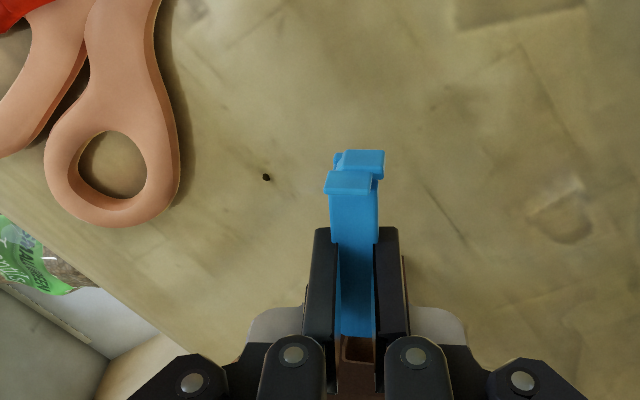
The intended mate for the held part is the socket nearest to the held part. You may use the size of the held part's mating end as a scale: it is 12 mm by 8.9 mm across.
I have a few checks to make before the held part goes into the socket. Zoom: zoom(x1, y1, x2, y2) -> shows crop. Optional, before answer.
zoom(230, 180, 450, 400)
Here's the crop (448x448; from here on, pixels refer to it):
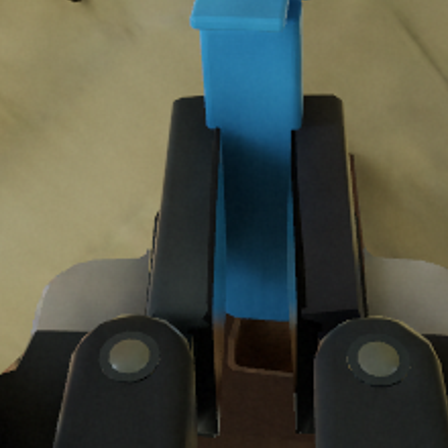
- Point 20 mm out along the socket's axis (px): [300, 254]

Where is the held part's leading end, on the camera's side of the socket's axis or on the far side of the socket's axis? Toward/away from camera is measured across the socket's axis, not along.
Far side

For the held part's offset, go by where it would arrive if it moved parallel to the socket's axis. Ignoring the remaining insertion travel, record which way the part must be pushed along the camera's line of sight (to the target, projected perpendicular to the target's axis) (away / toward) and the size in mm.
Toward, 1.1 mm
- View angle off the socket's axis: 39°

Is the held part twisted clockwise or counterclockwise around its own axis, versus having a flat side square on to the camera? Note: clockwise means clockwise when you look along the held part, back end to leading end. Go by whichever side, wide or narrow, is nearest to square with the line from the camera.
Clockwise

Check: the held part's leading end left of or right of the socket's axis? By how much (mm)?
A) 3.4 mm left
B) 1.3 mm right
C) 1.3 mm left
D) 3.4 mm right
A

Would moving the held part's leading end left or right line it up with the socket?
Right
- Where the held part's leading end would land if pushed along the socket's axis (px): [256, 332]
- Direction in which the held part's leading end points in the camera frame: [0.07, 0.81, 0.58]
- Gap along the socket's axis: 8.0 mm

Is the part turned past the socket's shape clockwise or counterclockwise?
clockwise
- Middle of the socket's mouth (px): [276, 344]
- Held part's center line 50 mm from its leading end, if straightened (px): [332, 23]

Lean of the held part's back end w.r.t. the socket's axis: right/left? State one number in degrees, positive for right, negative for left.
-11
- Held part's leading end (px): [264, 298]
